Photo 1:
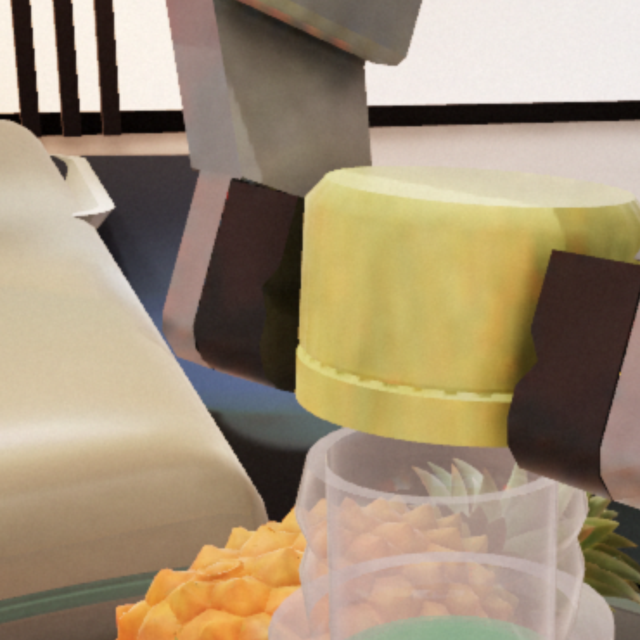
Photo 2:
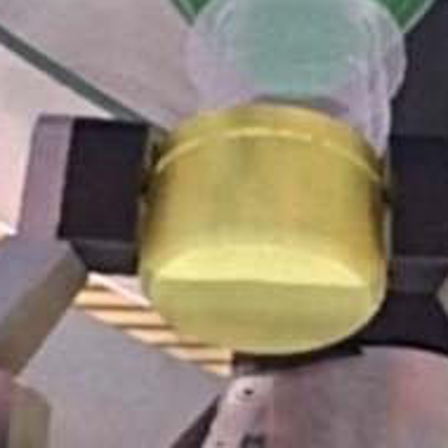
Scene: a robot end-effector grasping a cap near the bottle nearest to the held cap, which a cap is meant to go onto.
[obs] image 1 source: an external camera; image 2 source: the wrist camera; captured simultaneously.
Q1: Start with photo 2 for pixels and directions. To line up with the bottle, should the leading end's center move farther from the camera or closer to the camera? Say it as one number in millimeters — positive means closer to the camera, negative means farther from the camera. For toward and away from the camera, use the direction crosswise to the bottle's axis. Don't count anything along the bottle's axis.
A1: 0.3
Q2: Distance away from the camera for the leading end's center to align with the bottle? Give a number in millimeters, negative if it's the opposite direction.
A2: -0.3
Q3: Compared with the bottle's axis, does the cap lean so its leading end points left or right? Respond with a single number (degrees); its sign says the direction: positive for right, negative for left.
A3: 0
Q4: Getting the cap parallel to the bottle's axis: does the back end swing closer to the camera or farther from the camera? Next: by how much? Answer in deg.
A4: 4° closer
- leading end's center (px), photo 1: (470, 397)
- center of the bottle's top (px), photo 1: (443, 454)
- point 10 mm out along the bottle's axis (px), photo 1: (443, 351)
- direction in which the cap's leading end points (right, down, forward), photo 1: [-0.08, 0.97, 0.23]
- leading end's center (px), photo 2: (267, 180)
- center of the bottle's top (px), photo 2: (292, 146)
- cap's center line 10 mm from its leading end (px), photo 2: (264, 241)
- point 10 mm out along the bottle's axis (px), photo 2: (290, 201)
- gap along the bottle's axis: 6.2 mm
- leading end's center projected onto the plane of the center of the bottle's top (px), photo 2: (269, 146)
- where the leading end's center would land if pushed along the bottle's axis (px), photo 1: (470, 461)
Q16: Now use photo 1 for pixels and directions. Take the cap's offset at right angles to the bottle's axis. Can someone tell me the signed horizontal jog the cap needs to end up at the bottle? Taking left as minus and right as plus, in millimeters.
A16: -2.4 mm
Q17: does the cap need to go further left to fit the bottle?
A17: yes
